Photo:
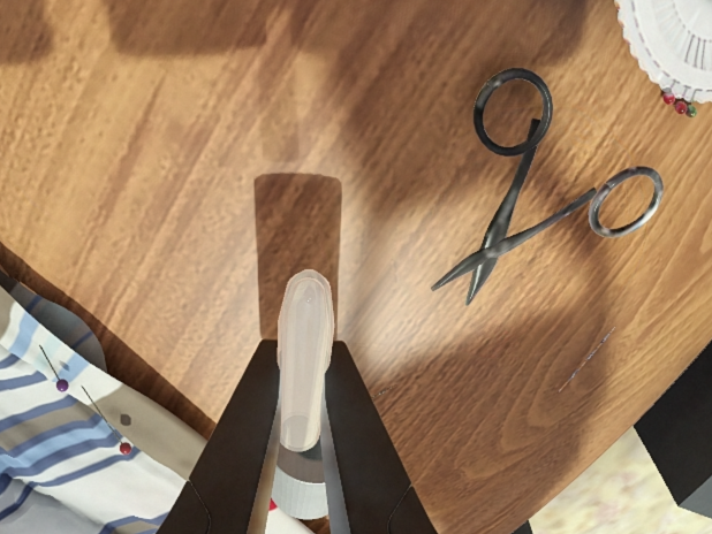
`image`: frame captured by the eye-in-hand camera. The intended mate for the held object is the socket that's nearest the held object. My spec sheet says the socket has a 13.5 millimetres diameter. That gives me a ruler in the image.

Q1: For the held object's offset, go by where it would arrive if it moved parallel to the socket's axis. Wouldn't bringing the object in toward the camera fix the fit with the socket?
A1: No
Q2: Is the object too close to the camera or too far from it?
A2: Too close
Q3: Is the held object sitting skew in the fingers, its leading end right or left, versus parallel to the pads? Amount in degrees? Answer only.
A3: 1° left
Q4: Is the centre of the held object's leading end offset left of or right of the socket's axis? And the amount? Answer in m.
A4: 0.0045 m left
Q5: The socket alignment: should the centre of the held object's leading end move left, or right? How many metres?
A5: 0.0045 m right
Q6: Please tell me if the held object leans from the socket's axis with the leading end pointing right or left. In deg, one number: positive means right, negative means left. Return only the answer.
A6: 0
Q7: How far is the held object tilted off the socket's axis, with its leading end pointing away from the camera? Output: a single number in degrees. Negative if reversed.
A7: 1
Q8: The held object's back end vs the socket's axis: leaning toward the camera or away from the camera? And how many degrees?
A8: 1° toward
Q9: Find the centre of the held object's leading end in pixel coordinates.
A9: [298, 431]
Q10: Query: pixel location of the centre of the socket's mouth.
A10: [316, 435]
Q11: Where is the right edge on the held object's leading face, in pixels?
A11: [319, 434]
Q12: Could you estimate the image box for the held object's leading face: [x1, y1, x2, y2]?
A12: [276, 411, 319, 451]
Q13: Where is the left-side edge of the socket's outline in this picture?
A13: [289, 431]
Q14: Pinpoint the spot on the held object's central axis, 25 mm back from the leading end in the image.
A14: [301, 392]
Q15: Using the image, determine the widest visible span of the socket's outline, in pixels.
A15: 54
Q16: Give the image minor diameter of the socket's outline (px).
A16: 50
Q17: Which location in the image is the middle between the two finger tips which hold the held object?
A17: [298, 353]
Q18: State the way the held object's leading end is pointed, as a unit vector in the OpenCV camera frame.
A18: [-0.01, 0.60, 0.80]
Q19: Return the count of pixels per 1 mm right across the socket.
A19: 4.0
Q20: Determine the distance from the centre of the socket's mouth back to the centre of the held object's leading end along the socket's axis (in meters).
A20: 0.0053
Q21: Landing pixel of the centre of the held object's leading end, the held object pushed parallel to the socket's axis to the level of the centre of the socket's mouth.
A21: [297, 438]
